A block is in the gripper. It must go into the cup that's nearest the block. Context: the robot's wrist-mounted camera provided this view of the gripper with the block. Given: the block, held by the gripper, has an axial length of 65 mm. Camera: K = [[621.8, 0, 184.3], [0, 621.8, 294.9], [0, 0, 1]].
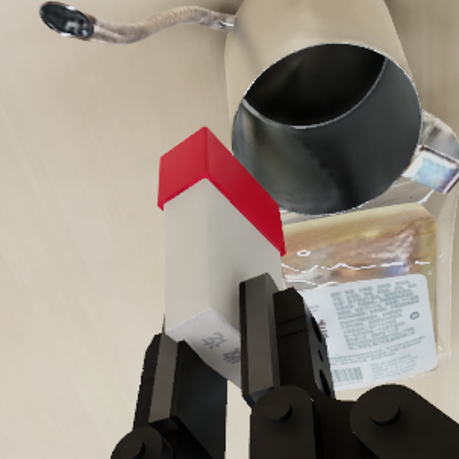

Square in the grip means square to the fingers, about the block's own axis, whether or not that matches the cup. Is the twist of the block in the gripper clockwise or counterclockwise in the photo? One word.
counterclockwise
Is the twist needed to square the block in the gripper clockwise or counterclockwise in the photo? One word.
clockwise
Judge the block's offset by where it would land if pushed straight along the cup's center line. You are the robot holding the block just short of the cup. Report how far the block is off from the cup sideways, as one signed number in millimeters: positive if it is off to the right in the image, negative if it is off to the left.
-33.6 mm
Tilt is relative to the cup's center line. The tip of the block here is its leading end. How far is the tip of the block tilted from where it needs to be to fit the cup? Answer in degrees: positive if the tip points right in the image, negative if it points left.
-3°
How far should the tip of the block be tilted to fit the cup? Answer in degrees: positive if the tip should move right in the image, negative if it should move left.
+3°
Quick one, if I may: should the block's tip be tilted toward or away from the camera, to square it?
Away
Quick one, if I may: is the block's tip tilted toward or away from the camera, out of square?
Toward
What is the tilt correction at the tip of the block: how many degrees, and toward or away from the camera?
8° away from the camera
